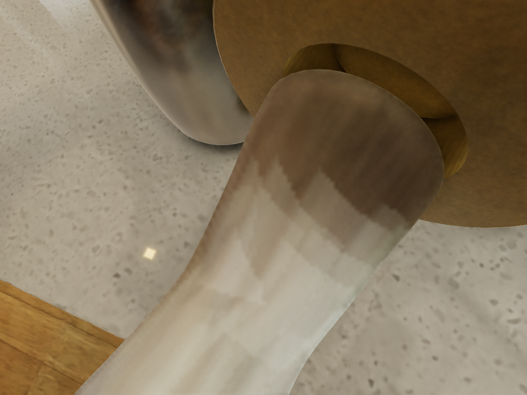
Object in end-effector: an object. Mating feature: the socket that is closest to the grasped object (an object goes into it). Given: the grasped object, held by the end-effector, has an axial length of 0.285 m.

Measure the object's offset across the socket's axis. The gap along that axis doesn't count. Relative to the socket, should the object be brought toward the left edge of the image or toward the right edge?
It should be brought toward the right edge.

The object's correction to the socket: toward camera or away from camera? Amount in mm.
Away from camera, 1.8 mm.

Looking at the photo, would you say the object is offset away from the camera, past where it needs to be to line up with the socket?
No
